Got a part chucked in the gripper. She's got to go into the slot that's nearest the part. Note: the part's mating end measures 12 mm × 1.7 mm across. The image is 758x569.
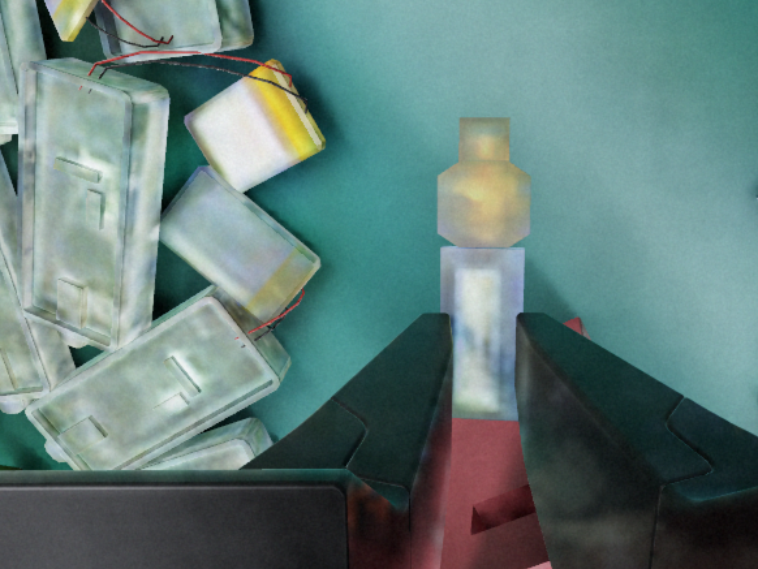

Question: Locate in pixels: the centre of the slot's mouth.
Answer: [523, 501]

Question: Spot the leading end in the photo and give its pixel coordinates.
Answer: [480, 417]

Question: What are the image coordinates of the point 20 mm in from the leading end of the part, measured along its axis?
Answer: [481, 285]

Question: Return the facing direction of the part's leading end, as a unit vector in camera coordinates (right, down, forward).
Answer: [0.00, 0.99, 0.14]

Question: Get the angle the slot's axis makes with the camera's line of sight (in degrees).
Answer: 58

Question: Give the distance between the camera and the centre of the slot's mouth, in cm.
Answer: 12.2 cm

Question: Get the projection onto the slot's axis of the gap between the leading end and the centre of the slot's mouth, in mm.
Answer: 15.2

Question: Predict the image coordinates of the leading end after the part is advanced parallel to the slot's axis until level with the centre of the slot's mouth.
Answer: [524, 500]

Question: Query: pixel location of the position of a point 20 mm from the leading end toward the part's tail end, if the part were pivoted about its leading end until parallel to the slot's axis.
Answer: [418, 302]

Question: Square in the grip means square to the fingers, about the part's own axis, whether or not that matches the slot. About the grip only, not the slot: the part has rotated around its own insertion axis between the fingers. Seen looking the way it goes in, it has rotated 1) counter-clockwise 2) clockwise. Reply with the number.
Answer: 2

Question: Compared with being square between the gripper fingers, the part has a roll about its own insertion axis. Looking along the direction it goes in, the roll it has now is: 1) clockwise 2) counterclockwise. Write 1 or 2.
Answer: 1

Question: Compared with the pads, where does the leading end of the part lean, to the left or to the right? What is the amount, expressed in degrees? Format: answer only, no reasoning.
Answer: 0°
